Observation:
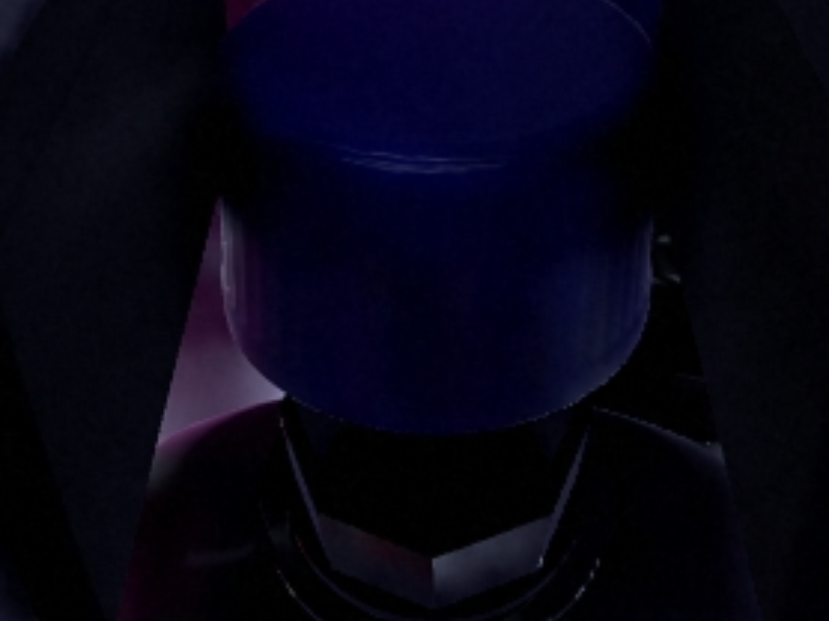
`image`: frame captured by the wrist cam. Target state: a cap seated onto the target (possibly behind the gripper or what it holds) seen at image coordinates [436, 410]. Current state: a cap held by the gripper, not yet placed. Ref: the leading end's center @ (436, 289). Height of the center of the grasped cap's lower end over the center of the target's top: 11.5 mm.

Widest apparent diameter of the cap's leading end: 423 px
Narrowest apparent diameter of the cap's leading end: 257 px
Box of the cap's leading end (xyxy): [225, 177, 648, 436]
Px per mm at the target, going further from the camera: 12.0
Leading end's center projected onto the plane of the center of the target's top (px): (436, 365)
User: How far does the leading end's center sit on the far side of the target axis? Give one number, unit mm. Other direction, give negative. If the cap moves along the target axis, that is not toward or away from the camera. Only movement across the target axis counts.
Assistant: 4
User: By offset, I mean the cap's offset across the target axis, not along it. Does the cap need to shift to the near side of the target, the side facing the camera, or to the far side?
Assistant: near
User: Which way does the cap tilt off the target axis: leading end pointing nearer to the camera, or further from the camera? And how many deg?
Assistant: Nearer, 21 deg
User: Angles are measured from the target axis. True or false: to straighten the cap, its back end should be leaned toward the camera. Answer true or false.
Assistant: true
